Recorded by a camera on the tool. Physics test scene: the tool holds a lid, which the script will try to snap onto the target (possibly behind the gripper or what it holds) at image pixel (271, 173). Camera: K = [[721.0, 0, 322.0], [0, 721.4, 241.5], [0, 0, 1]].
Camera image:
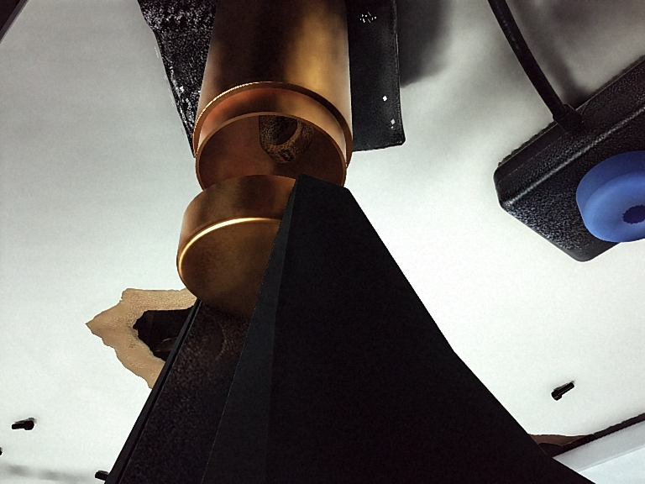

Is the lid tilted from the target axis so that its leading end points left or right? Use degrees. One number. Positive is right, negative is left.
0

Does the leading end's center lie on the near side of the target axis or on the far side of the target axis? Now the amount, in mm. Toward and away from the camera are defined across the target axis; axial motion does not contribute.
far side, 6.6 mm

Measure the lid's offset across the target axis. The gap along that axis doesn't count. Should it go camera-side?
Yes.

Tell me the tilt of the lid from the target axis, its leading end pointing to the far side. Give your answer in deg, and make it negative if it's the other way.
-4

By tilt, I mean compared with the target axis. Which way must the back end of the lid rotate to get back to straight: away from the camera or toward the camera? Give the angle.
Toward the camera, 4°

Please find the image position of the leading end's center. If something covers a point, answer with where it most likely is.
[266, 232]

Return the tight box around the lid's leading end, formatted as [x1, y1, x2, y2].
[181, 174, 350, 281]

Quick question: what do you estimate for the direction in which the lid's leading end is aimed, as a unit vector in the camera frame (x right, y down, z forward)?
[0.00, -0.78, 0.62]

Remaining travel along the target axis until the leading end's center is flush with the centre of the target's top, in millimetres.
10.2 mm

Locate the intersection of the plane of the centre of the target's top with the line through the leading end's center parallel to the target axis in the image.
[269, 196]

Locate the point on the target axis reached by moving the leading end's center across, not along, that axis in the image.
[268, 208]
